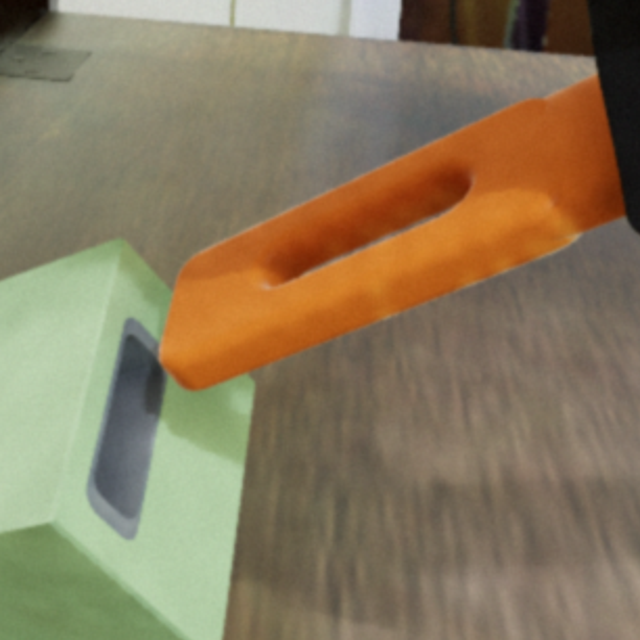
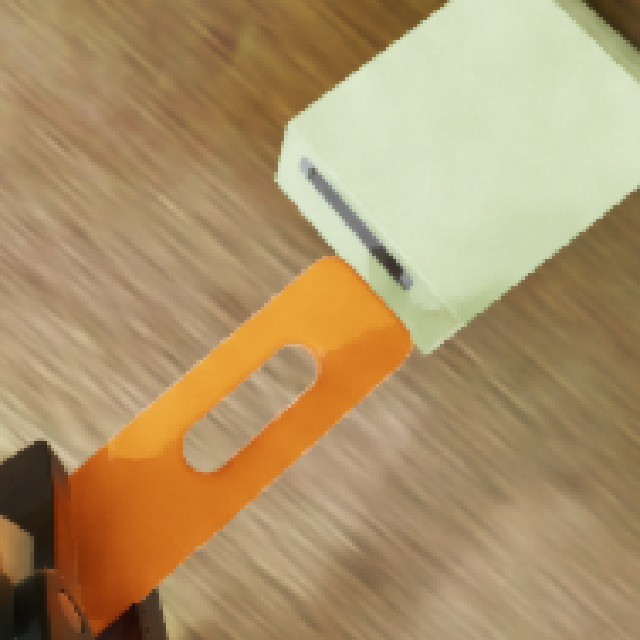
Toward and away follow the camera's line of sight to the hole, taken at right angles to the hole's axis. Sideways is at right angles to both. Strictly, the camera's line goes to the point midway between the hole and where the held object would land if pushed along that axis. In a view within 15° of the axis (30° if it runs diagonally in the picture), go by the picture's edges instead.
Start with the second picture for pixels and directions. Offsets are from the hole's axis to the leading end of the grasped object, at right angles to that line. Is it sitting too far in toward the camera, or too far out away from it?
Too far in toward the camera
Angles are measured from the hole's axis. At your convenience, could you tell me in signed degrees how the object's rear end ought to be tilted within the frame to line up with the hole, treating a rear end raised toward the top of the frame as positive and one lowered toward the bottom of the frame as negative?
+3.5°
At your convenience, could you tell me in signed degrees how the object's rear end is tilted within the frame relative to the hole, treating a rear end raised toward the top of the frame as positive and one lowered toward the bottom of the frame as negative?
-3.5°
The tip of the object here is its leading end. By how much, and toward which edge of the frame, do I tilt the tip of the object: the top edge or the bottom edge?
3.5° toward the bottom edge
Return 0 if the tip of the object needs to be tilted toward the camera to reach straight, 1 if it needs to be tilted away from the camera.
0
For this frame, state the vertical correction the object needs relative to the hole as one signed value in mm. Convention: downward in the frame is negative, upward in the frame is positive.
+11.1 mm
